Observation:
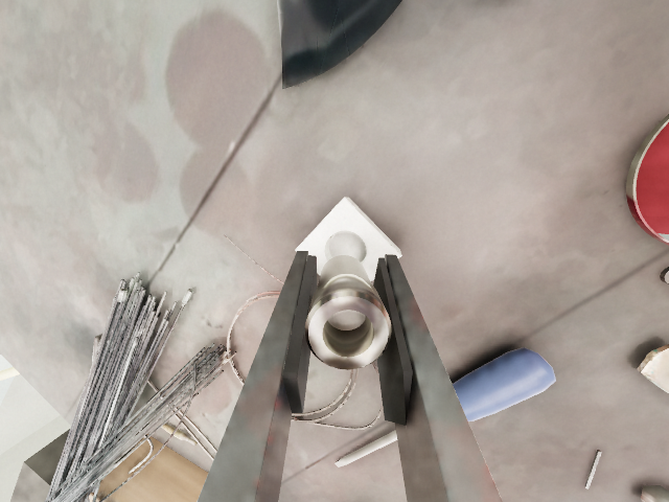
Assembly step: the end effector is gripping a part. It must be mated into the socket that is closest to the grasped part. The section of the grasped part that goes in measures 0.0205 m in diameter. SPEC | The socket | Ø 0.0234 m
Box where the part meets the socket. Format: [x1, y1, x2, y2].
[230, 210, 390, 370]
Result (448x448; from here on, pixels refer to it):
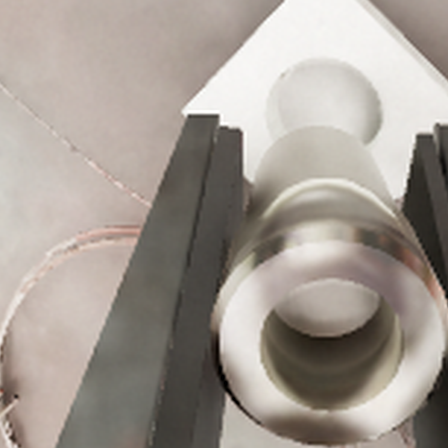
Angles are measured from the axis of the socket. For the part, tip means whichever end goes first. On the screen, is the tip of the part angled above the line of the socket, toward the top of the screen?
No
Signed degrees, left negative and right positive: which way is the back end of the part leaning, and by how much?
+12°
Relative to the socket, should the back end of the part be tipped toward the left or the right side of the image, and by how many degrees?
Toward the left side, 12 degrees
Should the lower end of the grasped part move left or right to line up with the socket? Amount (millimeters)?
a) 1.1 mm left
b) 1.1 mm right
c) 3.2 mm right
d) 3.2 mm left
d
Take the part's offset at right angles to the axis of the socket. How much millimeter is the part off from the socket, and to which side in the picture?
3.2 mm to the right
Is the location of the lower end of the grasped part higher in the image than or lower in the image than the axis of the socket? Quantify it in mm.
6.4 mm lower
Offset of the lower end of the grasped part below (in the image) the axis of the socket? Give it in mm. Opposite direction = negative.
6.4
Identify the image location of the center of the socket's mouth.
(322, 116)
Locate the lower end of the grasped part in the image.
(317, 187)
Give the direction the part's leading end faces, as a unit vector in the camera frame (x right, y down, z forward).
[0.01, -0.19, 0.98]
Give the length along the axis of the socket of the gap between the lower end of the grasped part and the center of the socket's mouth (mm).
23.2
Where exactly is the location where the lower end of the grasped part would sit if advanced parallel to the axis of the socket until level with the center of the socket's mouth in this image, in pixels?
(338, 148)
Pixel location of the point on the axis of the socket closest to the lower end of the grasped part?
(298, 148)
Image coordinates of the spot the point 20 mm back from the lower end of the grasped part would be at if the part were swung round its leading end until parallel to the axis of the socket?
(290, 239)
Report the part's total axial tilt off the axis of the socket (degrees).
12
